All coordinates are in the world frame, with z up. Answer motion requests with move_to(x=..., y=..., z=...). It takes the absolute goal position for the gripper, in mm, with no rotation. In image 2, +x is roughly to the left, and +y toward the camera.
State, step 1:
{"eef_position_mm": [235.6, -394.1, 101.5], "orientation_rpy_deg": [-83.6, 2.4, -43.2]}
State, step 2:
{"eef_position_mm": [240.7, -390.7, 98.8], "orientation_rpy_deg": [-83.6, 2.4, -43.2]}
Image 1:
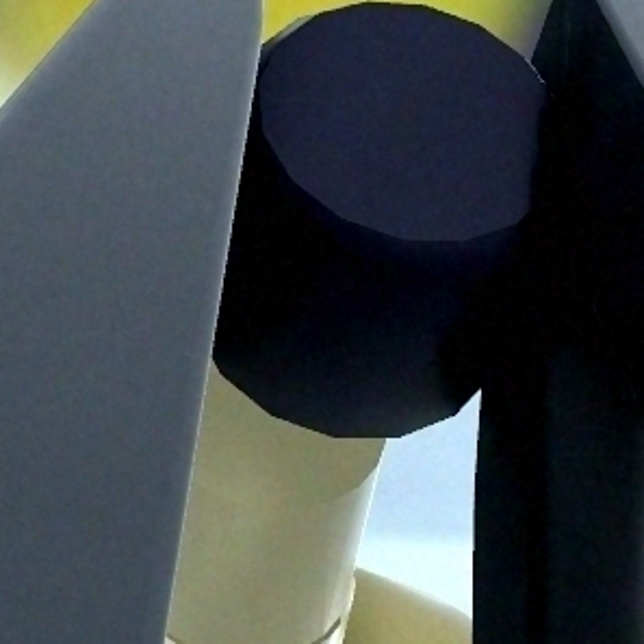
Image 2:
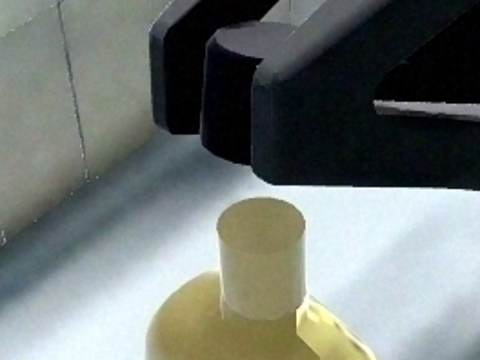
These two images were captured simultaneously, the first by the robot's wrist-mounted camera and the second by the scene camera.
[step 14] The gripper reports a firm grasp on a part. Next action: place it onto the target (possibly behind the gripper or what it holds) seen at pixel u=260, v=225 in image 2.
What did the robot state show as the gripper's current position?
[240.7, -390.7, 98.8]
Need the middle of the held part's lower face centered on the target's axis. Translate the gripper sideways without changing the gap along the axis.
move_to(x=240.9, y=-387.4, z=98.8)
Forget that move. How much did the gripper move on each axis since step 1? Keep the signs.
[5.1, 3.4, -2.7]
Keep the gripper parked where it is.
move_to(x=240.7, y=-390.7, z=98.8)
